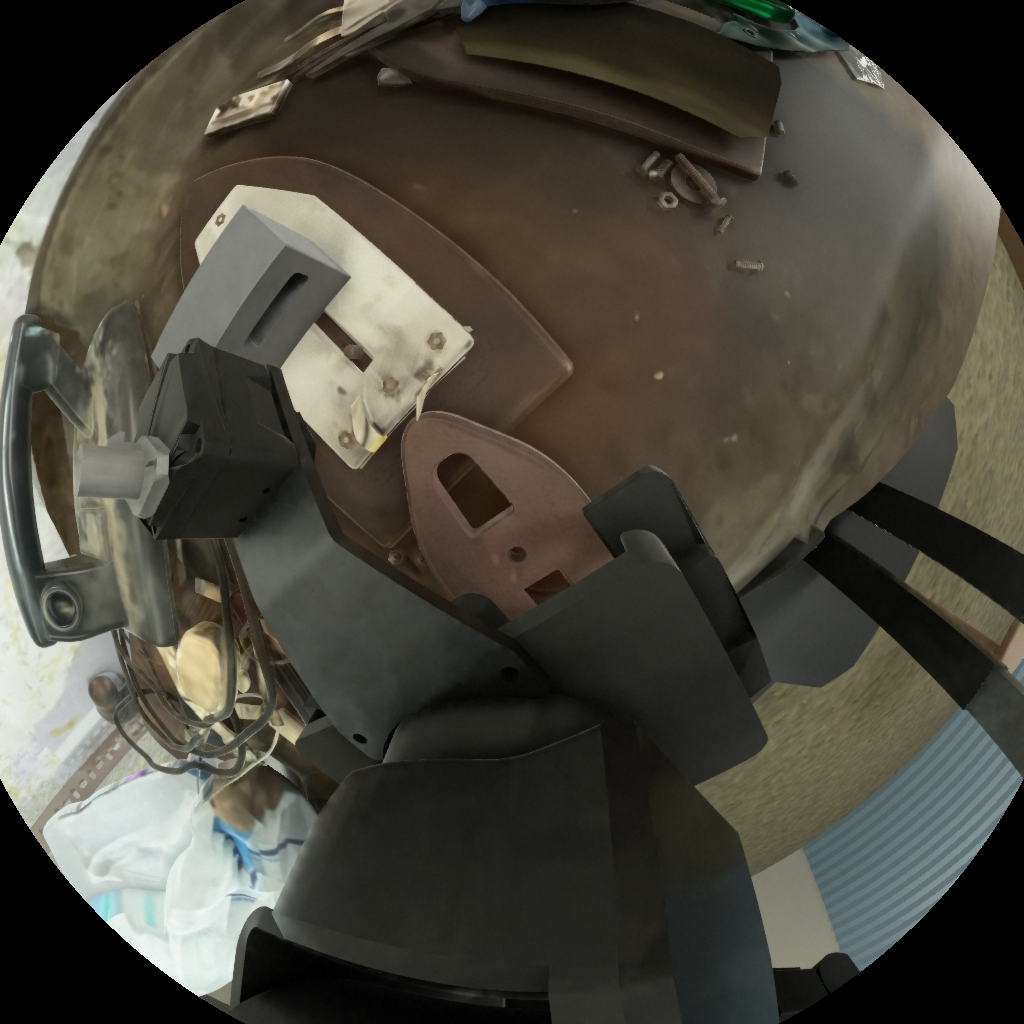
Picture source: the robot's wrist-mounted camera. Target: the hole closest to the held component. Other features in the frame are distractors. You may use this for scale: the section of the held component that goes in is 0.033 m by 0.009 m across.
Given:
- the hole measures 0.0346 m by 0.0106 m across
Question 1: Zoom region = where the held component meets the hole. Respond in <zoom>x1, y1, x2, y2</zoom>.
<zoom>120, 170, 640, 690</zoom>
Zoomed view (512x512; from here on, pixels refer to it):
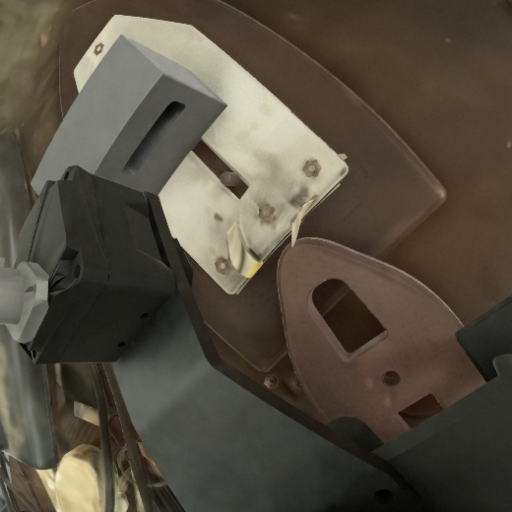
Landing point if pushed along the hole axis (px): (184, 137)
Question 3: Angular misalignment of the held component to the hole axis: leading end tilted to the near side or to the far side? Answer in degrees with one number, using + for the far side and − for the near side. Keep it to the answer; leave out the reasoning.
-4
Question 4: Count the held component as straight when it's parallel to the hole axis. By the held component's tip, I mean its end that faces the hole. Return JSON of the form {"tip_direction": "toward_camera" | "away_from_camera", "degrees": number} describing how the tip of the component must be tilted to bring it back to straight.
{"tip_direction": "away_from_camera", "degrees": 4}
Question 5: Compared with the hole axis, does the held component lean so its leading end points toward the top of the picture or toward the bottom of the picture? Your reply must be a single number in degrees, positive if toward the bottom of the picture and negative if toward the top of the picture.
-7
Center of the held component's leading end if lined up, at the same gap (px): (266, 256)
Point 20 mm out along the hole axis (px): (181, 170)
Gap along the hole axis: 66.9 mm
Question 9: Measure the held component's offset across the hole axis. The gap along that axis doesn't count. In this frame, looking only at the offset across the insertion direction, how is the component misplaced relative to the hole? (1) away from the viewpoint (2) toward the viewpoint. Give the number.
1
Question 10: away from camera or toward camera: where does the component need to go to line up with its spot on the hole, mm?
toward camera, 18.7 mm
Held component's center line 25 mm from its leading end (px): (327, 293)
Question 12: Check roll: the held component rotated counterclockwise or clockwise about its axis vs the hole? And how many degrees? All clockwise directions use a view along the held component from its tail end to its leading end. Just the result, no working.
Clockwise, 1 degree
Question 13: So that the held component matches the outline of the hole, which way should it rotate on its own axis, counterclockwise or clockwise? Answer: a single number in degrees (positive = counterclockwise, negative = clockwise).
1
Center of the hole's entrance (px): (152, 138)
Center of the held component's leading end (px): (289, 243)
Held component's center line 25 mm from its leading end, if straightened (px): (334, 288)
